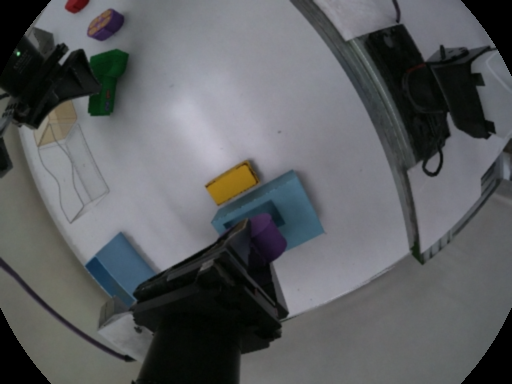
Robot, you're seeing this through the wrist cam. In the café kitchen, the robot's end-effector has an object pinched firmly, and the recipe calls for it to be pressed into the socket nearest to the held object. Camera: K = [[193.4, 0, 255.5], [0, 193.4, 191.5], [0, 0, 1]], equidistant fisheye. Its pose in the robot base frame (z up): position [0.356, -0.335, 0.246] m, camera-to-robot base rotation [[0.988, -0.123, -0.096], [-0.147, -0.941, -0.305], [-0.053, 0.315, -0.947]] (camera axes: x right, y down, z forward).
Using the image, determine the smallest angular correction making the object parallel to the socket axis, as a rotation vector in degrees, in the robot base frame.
[-5, 6, 0]
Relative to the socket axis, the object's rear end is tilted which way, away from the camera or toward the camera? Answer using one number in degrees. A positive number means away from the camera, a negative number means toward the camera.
6
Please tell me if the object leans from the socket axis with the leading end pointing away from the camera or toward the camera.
toward
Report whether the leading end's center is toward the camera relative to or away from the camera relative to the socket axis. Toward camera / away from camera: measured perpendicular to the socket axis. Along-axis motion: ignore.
toward
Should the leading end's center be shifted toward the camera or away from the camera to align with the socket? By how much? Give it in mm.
away, 6 mm
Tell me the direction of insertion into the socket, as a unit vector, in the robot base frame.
[0.00, 0.00, -1.00]
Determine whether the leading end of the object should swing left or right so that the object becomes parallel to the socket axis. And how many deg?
left, 5°
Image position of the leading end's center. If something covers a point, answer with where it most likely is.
(253, 231)
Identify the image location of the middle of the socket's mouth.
(253, 224)
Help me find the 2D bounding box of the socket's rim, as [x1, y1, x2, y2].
[222, 199, 285, 246]
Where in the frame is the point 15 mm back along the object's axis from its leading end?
(251, 240)
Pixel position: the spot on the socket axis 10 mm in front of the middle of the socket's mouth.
(253, 228)
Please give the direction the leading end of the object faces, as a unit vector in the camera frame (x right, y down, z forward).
[0.15, -0.40, 0.90]
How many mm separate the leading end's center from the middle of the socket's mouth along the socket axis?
Hard to tell at this size: probably 18 to 42 mm. A closer look would help.
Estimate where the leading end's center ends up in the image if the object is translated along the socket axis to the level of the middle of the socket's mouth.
(255, 219)
